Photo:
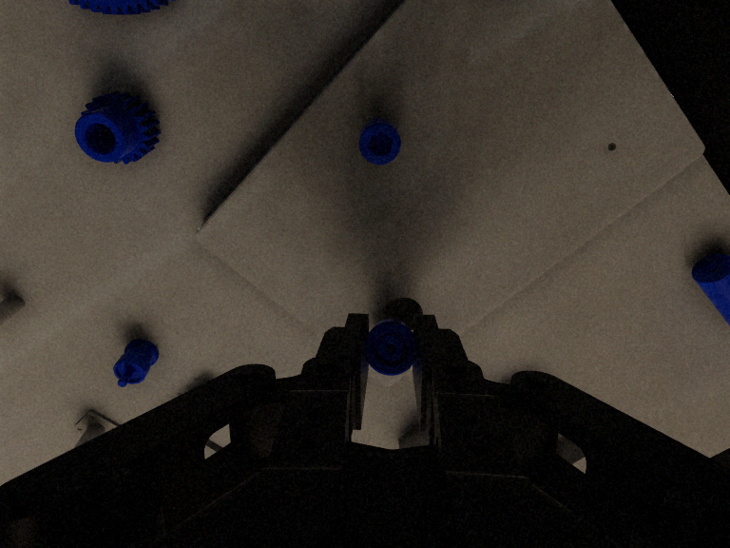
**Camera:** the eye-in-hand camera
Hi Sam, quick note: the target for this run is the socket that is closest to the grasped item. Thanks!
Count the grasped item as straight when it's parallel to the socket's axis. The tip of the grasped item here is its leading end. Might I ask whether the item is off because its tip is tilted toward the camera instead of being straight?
No
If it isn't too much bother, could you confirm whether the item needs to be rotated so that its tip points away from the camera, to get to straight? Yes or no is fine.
No
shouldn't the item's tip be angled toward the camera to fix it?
yes
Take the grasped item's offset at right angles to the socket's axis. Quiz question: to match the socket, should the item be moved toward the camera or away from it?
Toward it
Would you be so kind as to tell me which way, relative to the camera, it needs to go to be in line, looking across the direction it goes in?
Toward the camera
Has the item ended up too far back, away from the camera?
Yes
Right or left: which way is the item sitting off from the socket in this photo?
left
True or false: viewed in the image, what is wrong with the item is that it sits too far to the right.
False
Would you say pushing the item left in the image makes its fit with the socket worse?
Yes
